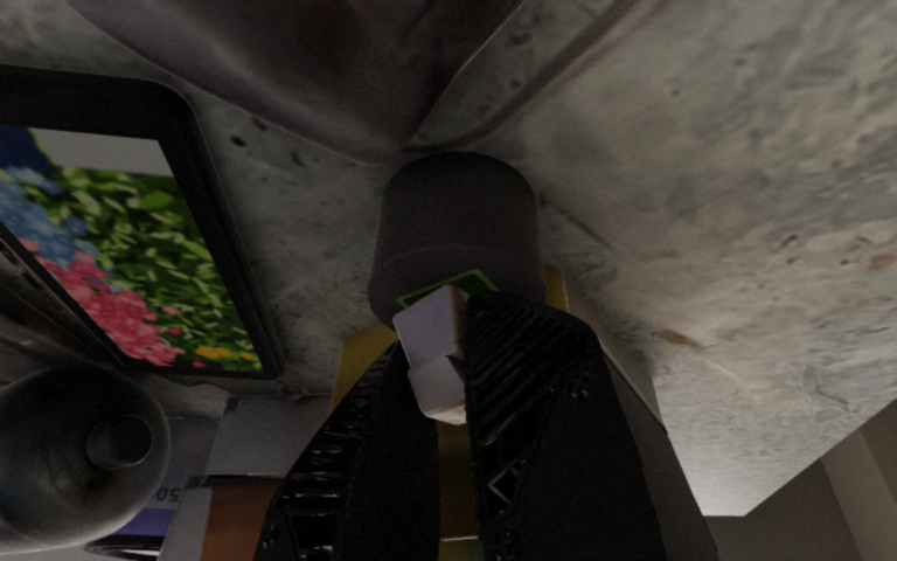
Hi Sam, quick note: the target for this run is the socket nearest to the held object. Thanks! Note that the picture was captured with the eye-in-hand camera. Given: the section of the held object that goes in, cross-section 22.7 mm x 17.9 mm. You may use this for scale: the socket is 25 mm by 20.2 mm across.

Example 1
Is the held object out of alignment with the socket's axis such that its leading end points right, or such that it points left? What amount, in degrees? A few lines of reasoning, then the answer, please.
Leading end at (441, 309)
30 mm back along its center line: (451, 412)
If it were straight, that would be at (437, 412)
The difference has a component of 14.3 px right
At about 4.06 px/mm, that's 14.3 / 4.06 = 3.5 mm
Its rear end leans asin(3.5 / 30) = 7° that way, so its leading end points left
So: left, 7°
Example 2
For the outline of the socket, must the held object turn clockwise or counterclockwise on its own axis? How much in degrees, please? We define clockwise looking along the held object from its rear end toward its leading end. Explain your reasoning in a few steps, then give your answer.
Across its leading end, its midline runs from (413, 325) to (471, 293)
Matched to the socket, that would run from (410, 323) to (474, 295)
So it's rolled about 8° counterclockwise
So: clockwise, 8°
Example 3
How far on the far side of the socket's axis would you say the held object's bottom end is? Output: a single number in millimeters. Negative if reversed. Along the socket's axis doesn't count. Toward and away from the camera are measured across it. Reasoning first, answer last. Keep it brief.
Leading end at (441, 309), socket at (456, 303)
Gap along the axis ≈ 4.8 mm
Pushed straight in, it lands at (442, 295)
Its miss has a component of 7.8 px toward the camera
Scale that way ≈ 1.92 px/mm
Offset = 7.8 / 1.92 = 4.1 mm
So: -4.1
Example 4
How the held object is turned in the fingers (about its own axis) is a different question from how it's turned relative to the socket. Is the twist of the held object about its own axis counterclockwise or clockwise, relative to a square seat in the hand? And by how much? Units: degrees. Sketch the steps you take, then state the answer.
Across its leading end, its midline runs from (413, 325) to (471, 293)
Square in the fingers, that would run from (410, 323) to (474, 295)
So it's rolled about 7° counterclockwise
So: counterclockwise, 7°
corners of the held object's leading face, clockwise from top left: (391, 315), (449, 280), (491, 304), (434, 334)
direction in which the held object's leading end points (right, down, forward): [-0.09, -0.81, 0.58]
